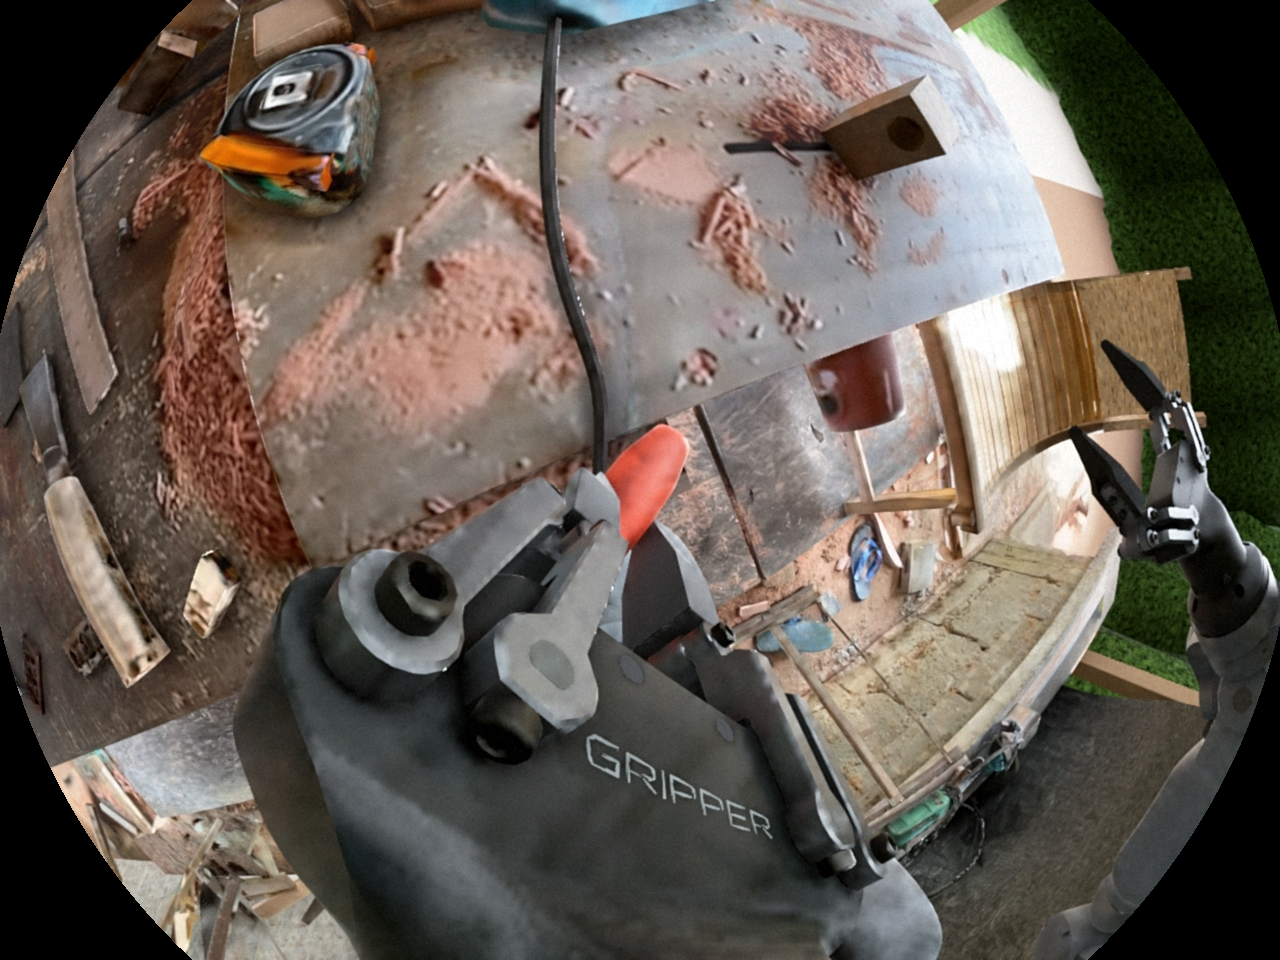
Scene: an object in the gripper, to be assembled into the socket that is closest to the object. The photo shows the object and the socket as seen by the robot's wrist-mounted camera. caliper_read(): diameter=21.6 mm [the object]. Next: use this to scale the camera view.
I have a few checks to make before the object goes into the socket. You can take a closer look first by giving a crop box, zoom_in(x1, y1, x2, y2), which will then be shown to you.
zoom_in(590, 0, 1150, 560)
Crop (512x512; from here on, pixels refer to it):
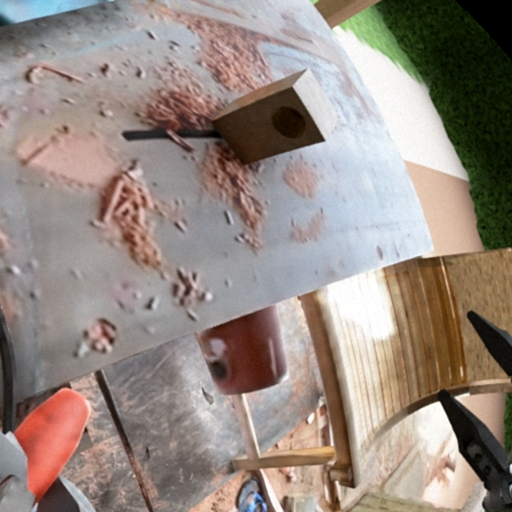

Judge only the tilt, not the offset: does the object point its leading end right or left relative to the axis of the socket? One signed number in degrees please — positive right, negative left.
-1

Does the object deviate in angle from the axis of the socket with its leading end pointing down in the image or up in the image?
down
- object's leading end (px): (75, 401)
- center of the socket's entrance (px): (288, 122)
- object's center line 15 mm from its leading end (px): (53, 430)
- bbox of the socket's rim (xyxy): [271, 106, 306, 138]
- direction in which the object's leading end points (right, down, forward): [0.57, -0.75, 0.35]
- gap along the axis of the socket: 235.6 mm
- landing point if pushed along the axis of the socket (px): (288, 123)
